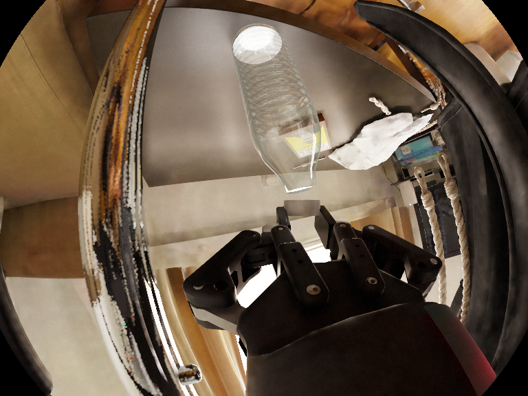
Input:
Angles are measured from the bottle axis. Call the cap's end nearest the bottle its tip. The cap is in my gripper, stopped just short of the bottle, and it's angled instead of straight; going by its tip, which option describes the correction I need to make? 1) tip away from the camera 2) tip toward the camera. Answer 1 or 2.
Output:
1
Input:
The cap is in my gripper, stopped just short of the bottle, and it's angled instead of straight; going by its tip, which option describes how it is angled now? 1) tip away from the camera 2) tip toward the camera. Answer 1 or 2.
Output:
2
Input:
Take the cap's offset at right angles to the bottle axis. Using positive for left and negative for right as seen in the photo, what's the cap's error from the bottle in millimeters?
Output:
+2 mm
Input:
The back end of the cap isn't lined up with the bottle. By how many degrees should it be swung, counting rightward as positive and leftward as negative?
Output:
+13.9°
